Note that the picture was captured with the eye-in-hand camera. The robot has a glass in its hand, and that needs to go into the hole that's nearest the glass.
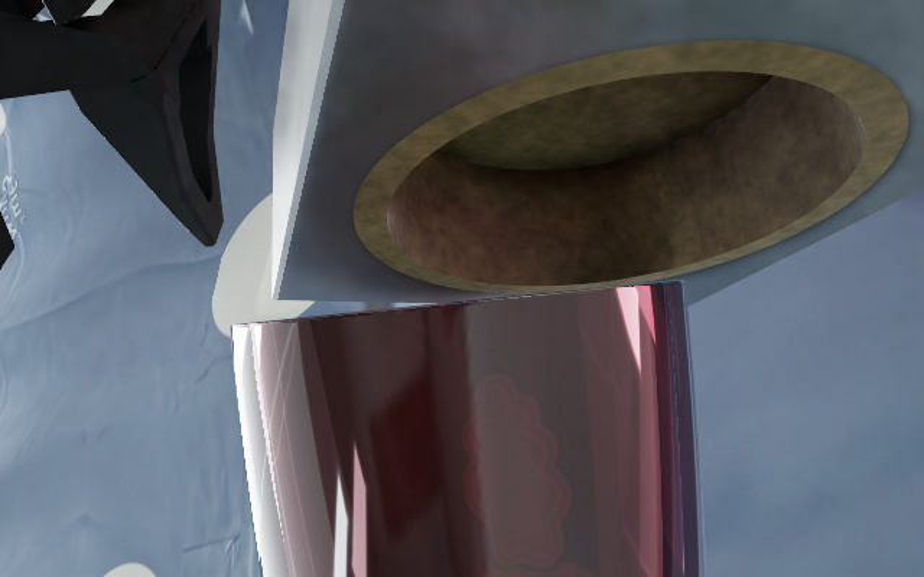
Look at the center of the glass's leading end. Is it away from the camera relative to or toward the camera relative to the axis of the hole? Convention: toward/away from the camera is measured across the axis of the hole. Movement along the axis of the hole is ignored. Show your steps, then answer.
Leading end at x=457, y=301, hole at x=612, y=211
Gap along the axis ≈ 12.1 mm
Pushed straight in, it lands at x=452, y=238
Its miss has a component of 5.5 px away from the camera
Scale that way ≈ 2.24 px/mm
Offset = 5.5 / 2.24 = 2.5 mm
=> away
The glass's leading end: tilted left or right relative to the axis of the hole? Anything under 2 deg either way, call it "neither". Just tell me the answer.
neither
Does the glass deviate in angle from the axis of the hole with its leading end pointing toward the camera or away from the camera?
toward
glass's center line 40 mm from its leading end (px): x=480, y=529
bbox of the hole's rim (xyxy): [387, 71, 865, 286]
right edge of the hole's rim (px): x=847, y=179
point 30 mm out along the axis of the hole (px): x=641, y=382
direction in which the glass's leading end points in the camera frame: [-0.10, -0.99, 0.02]
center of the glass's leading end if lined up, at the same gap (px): x=623, y=276
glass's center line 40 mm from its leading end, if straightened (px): x=478, y=544
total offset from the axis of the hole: 28.6 mm
